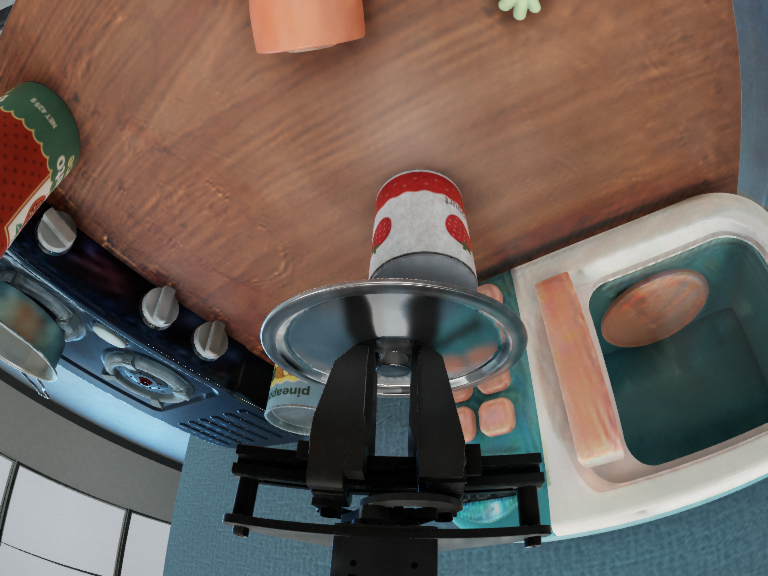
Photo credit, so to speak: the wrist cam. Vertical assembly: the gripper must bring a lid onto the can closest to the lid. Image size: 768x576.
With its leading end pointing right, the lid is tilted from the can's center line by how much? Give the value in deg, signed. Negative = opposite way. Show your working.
Leading end at (393, 348)
10 mm back along its center line: (393, 372)
If it were straight, that would be at (393, 371)
The difference has a component of 0.0 px right
At about 2.74 px/mm, that's 0.0 / 2.74 = 0.0 mm
Its rear end leans asin(0.0 / 10) = 0° that way
Answer: 0
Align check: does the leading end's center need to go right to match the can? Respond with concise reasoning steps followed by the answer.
Leading end at (393, 348), can at (423, 295)
Gap along the axis ≈ 22.6 mm
Pushed straight on, it lands at (395, 301)
Its miss has a component of 28.2 px left
Scale that way ≈ 2.45 px/mm
Offset = 28.2 / 2.45 = 11.5 mm
Answer: Yes
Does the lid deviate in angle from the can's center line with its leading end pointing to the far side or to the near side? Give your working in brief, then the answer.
If it were straight, the lid would be seen about 59° from end-on
It's seen about 65° from end-on
Its rear end leans 65 - 59 = 6° to the far side, so its leading end points to the near side
Answer: Near side
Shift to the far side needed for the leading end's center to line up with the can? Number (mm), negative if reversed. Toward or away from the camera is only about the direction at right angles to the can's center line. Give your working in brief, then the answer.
Leading end at (393, 348), can at (423, 295)
Gap along the axis ≈ 22.6 mm
Pushed straight on, it lands at (395, 301)
Its miss has a component of 5.4 px to the far side
Scale that way ≈ 1.53 px/mm
Offset = 5.4 / 1.53 = 3.5 mm
Answer: -3.5
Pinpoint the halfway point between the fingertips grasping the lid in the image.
(393, 363)
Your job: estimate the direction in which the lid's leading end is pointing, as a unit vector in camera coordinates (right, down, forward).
[0.03, -0.83, 0.56]
